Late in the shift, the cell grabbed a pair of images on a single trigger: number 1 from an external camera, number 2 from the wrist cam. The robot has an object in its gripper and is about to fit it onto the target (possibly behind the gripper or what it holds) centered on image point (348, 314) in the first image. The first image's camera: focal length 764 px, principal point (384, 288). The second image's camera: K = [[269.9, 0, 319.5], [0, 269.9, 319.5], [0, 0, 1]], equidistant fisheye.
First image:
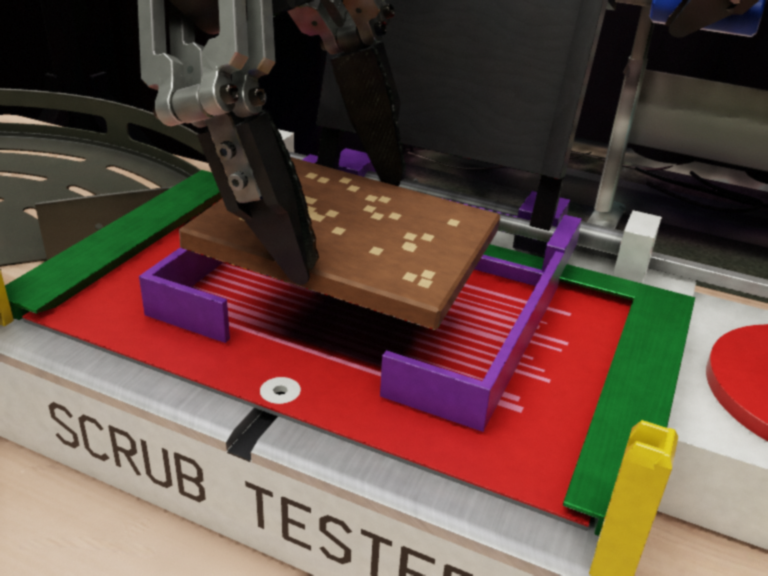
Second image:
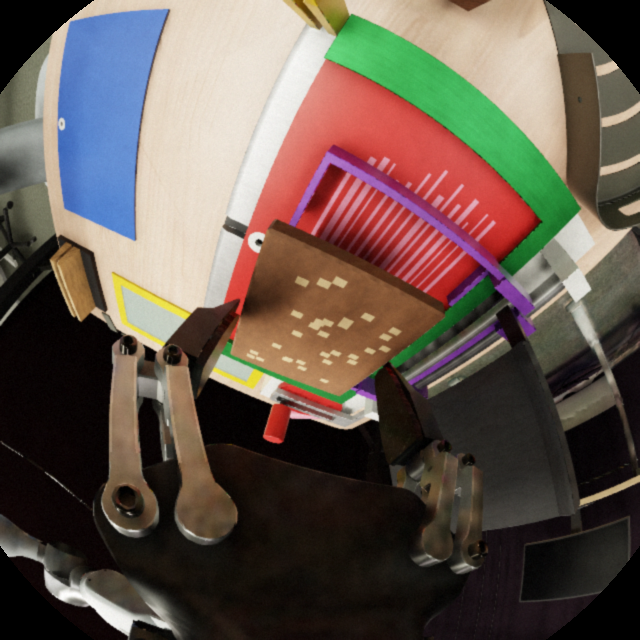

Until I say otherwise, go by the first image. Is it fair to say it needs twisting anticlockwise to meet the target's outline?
No

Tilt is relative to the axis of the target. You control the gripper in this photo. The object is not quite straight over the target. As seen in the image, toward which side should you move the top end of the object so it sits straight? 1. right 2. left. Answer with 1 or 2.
2

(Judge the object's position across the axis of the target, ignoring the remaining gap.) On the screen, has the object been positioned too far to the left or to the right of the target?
It has been positioned too far to the left.

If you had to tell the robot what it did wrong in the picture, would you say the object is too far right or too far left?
I'd say it's too far left.

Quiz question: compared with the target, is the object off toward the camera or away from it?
Toward it

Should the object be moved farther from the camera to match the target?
Yes

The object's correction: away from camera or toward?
Away from the camera.
